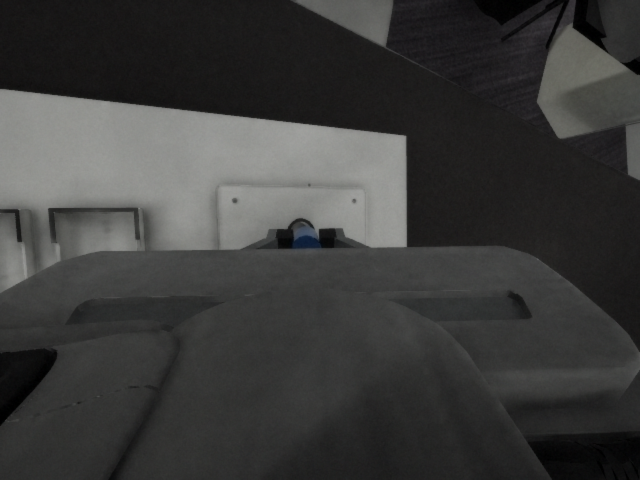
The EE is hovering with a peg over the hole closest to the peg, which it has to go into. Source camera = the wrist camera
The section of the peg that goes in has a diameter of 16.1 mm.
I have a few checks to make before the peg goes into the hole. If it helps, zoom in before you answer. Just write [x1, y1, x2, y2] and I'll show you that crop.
[270, 180, 370, 280]
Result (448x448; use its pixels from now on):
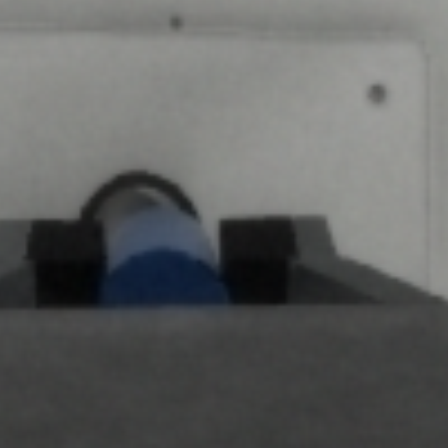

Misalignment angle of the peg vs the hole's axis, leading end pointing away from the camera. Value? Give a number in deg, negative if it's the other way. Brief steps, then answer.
Leading end at (161, 258)
30 mm back along its center line: (161, 291)
If it were straight, that would be at (243, 268)
The difference has a component of 72.0 px toward the camera
At about 6.87 px/mm, that's 72.0 / 6.87 = 10.5 mm
Its back end leans asin(10.5 / 30) = 20° that way, so its leading end points away from the camera
So: 20

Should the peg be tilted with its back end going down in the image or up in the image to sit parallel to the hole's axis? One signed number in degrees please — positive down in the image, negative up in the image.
-8

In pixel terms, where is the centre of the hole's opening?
(139, 240)

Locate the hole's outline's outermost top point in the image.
(145, 186)

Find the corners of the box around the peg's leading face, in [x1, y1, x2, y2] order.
[109, 206, 213, 309]

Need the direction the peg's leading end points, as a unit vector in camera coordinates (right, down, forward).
[-0.05, -0.15, 0.99]

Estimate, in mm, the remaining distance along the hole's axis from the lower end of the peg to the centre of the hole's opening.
9.7 mm

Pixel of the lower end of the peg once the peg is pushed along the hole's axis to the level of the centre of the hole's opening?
(139, 255)

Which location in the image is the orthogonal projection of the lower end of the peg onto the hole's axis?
(161, 242)
